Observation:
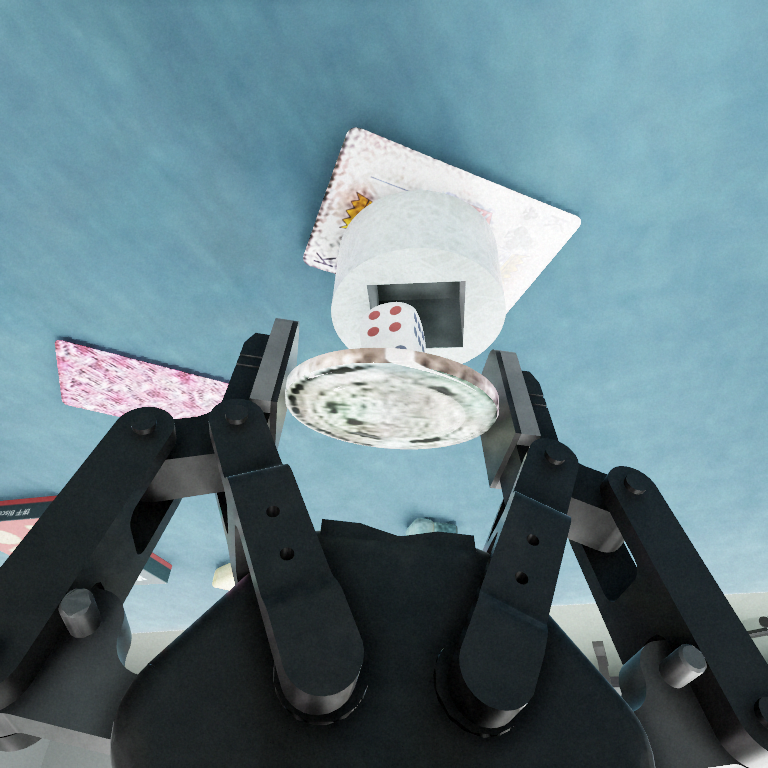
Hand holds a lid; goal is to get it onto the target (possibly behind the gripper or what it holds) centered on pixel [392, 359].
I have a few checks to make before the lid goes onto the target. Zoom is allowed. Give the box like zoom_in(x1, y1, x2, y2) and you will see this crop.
zoom_in(290, 240, 580, 530)
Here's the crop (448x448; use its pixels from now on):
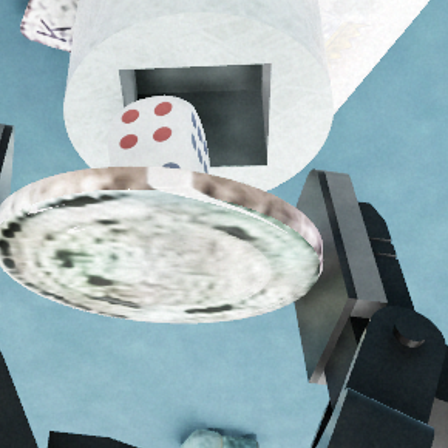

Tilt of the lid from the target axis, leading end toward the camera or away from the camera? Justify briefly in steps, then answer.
If it were straight, the lid would be seen about 54° from end-on
It's seen about 66° from end-on
Its rear end leans 66 - 54 = 12° away from the camera, so its leading end points toward the camera
=> Toward

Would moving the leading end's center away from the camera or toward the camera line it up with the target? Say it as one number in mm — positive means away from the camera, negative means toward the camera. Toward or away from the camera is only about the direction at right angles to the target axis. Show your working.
Leading end at [156, 249], target at [158, 184]
Gap along the axis ≈ 19.7 mm
Pushed straight on, it lands at [159, 168]
Its miss has a component of 15.9 px toward the camera
Scale that way ≈ 3.28 px/mm
Offset = 15.9 / 3.28 = 4.8 mm
=> 4.8

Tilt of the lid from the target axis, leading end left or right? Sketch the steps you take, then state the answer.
Leading end at [156, 249]
10 mm back along its center line: [152, 300]
If it were straight, that would be at [154, 295]
The difference has a component of 2.3 px left
At about 5.65 px/mm, that's 2.3 / 5.65 = 0.4 mm
Its rear end leans asin(0.4 / 10) = 2° that way, so its leading end points right
=> Right
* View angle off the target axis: 50 degrees
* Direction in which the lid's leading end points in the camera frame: [0.08, -0.89, 0.44]
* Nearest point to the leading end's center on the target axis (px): [155, 264]
